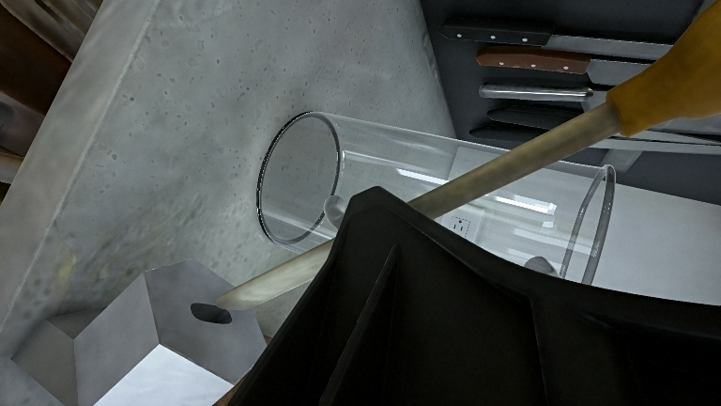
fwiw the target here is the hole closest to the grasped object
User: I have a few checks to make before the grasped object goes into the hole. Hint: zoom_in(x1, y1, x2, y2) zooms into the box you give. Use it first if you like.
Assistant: zoom_in(170, 176, 400, 406)
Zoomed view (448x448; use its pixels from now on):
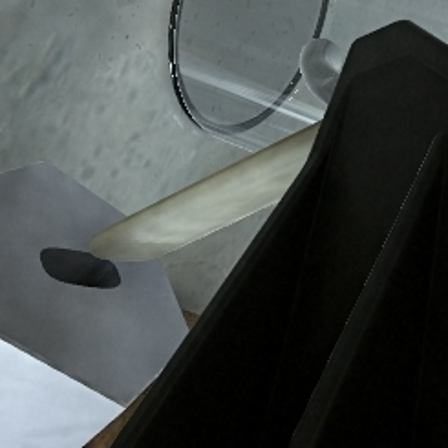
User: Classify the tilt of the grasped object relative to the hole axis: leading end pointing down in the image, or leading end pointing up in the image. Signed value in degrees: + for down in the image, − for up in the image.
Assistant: -11
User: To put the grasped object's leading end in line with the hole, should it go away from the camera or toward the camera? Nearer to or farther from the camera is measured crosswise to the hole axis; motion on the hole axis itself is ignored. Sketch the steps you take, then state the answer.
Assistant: Leading end at [118, 250], hole at [82, 268]
Gap along the axis ≈ 7.5 mm
Pushed straight in, it lands at [94, 272]
Its miss has a component of 6.5 px away from the camera
Scale that way ≈ 2.8 px/mm
Offset = 6.5 / 2.8 = 2.3 mm
Answer: toward
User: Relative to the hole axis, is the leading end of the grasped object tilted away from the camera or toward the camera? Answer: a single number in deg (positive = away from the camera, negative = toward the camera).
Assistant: 21
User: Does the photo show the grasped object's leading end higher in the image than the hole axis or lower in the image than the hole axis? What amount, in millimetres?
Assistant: lower, 2.4 mm
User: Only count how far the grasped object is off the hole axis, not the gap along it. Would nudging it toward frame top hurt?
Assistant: No
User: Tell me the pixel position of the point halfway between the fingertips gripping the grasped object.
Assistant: [410, 55]
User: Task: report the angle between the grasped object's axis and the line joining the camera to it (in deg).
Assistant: 40°
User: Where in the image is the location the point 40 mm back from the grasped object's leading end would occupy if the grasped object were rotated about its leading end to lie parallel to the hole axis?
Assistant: [250, 128]
